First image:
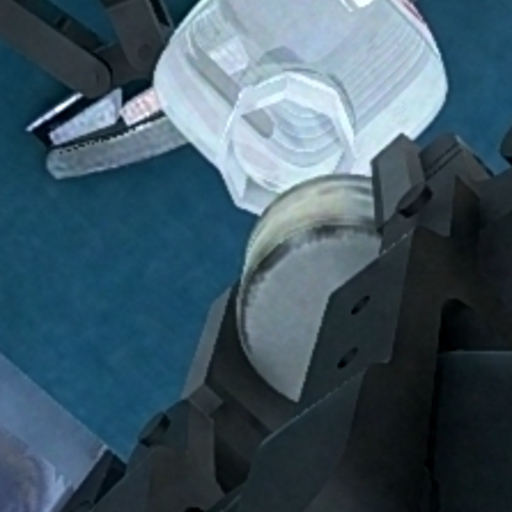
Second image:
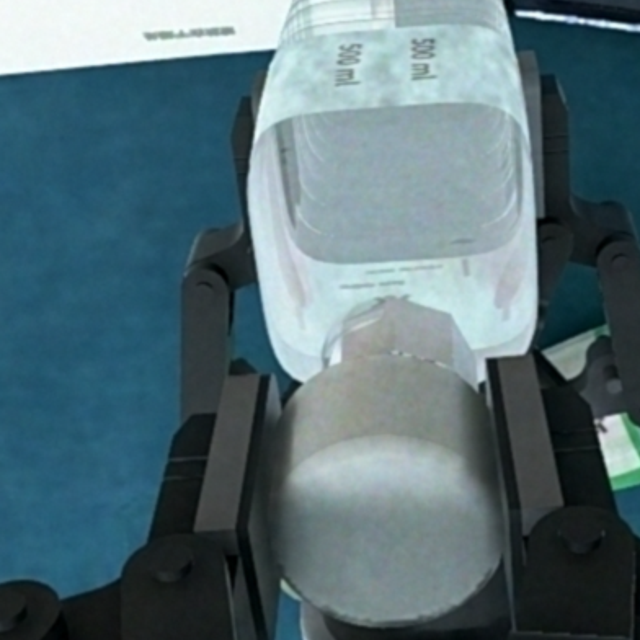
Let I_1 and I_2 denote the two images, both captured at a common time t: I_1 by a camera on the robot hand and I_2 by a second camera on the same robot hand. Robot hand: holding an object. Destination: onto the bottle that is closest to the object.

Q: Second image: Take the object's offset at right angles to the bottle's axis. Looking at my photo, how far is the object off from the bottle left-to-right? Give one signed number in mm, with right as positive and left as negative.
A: -2.2 mm
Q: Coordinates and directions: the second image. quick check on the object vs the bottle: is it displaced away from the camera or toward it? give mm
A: toward the camera, 14.4 mm
